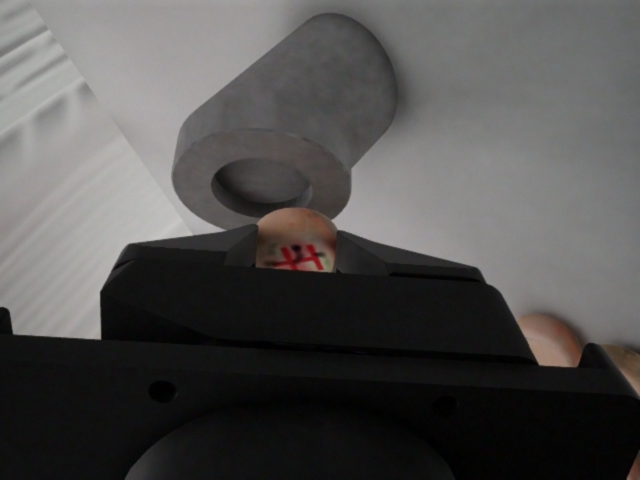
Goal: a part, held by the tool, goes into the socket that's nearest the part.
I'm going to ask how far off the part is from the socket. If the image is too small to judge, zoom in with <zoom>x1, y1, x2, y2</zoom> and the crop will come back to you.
<zoom>90, 70, 410, 390</zoom>
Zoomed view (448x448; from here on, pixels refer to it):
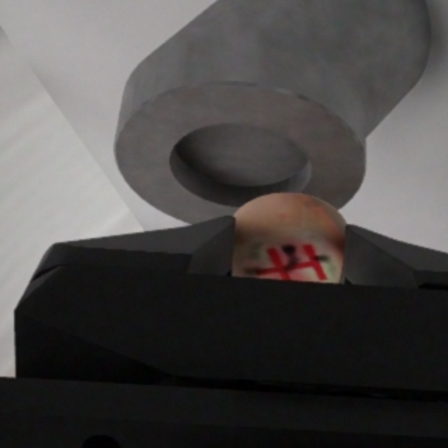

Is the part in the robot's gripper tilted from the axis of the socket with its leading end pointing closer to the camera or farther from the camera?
farther

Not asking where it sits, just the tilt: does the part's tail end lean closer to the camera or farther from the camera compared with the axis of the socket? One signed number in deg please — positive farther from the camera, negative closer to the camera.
-7

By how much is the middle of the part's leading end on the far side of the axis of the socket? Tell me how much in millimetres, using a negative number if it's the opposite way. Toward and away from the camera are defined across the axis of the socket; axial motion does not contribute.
5.5

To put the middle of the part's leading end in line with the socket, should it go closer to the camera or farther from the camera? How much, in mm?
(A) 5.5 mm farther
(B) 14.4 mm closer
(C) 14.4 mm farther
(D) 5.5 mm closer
D

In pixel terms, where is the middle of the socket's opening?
[240, 168]

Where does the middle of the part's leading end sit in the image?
[289, 229]

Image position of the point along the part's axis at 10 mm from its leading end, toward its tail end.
[287, 266]

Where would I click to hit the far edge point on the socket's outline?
[239, 207]

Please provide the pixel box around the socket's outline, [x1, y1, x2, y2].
[169, 123, 311, 207]

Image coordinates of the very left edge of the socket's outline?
[169, 163]

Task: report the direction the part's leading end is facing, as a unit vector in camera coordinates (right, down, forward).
[0.01, -0.77, 0.63]

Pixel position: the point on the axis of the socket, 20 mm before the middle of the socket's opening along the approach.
[234, 246]

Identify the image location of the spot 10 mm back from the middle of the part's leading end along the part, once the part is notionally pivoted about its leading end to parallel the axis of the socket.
[287, 269]

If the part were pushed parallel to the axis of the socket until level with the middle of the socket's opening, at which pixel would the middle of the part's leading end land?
[291, 186]
